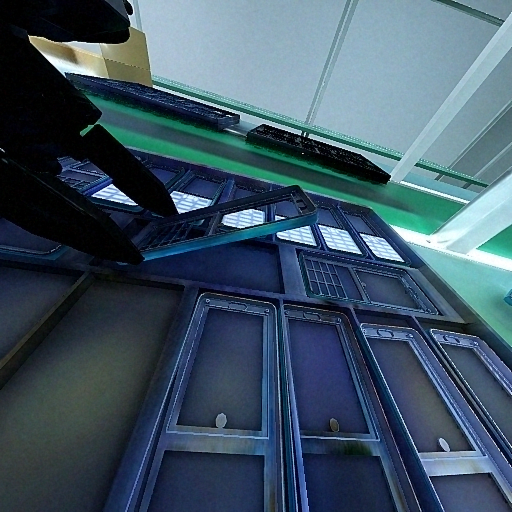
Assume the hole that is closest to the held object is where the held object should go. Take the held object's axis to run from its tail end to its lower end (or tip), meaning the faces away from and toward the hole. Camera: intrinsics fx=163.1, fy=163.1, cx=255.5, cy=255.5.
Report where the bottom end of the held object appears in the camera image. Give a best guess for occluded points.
[217, 226]

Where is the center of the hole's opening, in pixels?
[203, 252]

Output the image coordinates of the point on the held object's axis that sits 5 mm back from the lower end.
[215, 220]

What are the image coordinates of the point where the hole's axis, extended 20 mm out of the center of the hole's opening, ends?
[204, 234]

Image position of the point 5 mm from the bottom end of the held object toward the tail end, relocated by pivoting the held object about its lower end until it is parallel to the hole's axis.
[218, 221]

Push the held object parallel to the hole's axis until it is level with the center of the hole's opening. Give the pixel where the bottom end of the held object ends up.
[215, 256]

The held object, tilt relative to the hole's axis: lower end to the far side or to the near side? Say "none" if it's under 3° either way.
Near side

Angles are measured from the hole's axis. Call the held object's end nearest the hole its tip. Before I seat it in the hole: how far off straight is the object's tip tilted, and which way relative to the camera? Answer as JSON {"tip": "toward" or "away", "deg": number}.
{"tip": "toward", "deg": 12}

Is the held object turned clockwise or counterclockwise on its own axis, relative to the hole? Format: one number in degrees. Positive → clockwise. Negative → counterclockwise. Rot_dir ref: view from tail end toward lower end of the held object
-1

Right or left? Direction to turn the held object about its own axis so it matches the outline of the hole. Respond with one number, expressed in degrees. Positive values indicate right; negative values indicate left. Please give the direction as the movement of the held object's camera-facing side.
-1

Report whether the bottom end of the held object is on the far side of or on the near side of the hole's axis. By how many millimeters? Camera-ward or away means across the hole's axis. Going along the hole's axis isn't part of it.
4 mm to the near side

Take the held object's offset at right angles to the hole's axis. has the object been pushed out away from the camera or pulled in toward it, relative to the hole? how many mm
pulled in toward the camera, 4 mm

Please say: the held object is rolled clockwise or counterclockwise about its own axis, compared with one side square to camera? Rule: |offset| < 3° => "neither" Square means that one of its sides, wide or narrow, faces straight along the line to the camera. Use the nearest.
Clockwise

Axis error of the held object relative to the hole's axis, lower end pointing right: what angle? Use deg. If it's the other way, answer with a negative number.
25

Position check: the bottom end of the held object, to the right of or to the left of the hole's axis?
Right
